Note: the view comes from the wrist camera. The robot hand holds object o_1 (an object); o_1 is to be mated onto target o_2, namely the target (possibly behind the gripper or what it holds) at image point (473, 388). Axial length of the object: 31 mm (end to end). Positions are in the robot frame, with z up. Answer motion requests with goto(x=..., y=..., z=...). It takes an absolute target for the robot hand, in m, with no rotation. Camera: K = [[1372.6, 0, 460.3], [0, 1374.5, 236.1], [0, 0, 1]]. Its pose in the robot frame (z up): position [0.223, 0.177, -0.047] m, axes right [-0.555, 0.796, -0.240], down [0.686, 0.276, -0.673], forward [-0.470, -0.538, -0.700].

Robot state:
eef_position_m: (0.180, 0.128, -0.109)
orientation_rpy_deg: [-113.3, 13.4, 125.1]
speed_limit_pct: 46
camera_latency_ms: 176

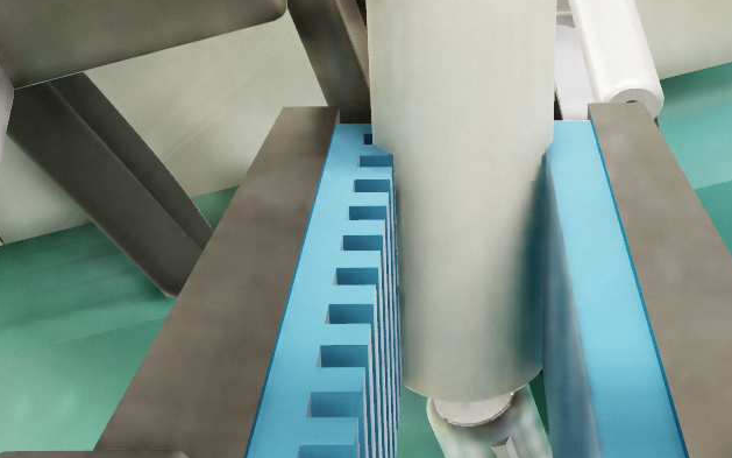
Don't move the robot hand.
goto(x=0.180, y=0.128, z=-0.109)
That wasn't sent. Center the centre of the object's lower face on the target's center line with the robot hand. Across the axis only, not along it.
goto(x=0.180, y=0.128, z=-0.109)
